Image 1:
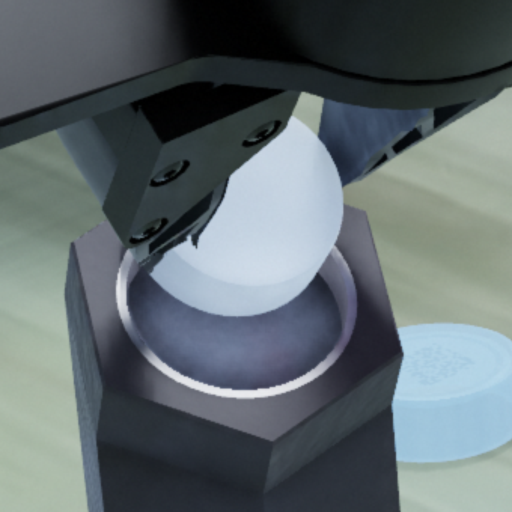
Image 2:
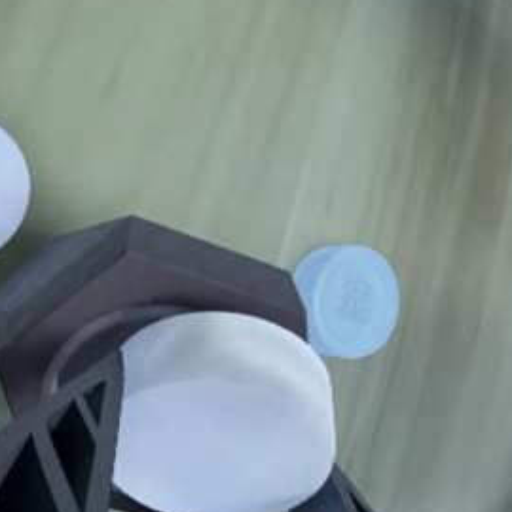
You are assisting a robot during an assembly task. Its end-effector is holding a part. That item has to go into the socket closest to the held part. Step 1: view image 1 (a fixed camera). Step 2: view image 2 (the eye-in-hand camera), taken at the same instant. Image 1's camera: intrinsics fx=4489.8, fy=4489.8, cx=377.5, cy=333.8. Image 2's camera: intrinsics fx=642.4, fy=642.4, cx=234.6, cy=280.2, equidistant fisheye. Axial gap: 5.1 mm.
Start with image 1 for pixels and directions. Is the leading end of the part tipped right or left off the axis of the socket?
Left
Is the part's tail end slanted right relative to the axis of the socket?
Yes
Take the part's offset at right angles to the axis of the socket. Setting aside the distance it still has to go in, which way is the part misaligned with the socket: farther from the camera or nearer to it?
Farther
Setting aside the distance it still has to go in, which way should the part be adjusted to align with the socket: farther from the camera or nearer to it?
Nearer
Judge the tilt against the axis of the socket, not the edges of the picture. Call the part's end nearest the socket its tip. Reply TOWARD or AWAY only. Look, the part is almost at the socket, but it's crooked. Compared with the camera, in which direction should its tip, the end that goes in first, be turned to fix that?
TOWARD
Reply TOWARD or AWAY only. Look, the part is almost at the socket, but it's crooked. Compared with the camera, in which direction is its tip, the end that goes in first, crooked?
AWAY
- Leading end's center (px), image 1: (226, 221)
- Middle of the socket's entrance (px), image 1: (237, 296)
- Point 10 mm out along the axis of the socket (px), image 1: (243, 260)
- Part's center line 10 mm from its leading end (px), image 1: (241, 196)
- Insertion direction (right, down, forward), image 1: [-0.13, 0.55, 0.82]
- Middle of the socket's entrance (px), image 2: (160, 412)
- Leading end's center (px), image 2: (218, 395)
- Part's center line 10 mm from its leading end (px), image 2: (214, 450)
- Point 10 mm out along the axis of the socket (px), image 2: (160, 454)
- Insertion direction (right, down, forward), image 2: [-0.09, -0.43, 0.90]
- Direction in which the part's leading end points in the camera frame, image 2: [0.03, -0.61, 0.79]
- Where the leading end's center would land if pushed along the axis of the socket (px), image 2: (216, 376)
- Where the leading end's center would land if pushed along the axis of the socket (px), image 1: (223, 239)
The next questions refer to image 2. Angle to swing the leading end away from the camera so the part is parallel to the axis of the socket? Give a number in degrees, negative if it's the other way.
12
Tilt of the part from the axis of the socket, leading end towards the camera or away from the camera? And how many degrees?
Towards, 12 degrees
